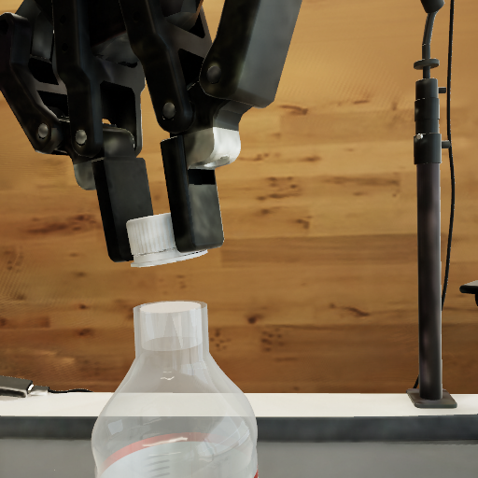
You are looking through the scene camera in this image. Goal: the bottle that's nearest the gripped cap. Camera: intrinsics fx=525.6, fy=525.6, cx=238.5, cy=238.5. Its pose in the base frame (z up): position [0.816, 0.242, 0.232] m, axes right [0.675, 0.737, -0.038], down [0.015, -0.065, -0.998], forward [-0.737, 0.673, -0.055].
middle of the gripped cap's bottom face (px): [169, 260]
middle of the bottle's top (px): [170, 306]
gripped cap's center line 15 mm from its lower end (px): [162, 218]
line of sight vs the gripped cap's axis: 86°
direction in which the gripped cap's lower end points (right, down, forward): [0.17, 0.98, 0.05]
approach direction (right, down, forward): [0.04, 1.00, 0.06]
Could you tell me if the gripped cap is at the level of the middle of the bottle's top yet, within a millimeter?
no
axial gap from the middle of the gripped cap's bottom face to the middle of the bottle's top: 17.4 mm
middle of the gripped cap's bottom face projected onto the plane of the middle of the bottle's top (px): [172, 309]
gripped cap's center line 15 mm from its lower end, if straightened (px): [168, 218]
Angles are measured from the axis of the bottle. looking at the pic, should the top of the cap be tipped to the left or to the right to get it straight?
right
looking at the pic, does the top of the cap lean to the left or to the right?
left
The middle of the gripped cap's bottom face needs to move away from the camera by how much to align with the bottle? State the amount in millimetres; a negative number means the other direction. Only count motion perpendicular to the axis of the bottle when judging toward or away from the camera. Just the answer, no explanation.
5.4
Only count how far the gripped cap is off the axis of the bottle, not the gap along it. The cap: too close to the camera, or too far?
Too close
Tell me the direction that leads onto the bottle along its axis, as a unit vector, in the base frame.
[0.00, 0.00, -1.00]
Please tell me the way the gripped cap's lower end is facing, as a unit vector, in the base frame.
[0.09, 0.10, -0.99]
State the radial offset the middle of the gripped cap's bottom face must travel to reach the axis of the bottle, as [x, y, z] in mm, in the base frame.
[-4.8, 2.7, 0.0]
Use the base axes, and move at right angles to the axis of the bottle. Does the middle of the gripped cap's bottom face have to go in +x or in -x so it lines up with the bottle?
-x
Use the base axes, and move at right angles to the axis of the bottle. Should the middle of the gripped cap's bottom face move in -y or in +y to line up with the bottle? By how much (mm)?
+y, 2.7 mm
